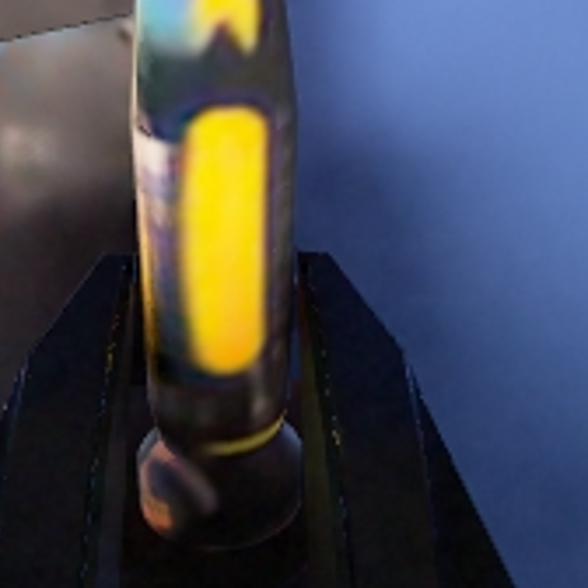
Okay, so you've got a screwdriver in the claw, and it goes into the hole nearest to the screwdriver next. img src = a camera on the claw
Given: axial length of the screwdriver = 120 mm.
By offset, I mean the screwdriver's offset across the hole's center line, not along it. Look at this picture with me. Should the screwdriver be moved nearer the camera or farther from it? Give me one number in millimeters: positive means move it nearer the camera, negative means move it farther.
+2.8 mm
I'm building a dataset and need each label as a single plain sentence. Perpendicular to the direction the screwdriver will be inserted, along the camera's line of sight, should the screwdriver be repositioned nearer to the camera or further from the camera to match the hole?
It should be repositioned nearer to the camera.
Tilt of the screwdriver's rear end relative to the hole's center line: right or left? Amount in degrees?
Right, 1°
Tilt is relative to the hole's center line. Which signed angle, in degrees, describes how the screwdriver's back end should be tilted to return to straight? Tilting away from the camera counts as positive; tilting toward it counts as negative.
-2°
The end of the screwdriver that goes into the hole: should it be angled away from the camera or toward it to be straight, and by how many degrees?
Away from the camera, 2°
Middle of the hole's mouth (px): [222, 526]
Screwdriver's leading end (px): [221, 498]
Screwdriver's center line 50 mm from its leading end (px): [211, 140]
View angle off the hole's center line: 36°
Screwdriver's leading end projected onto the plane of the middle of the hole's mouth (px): [221, 505]
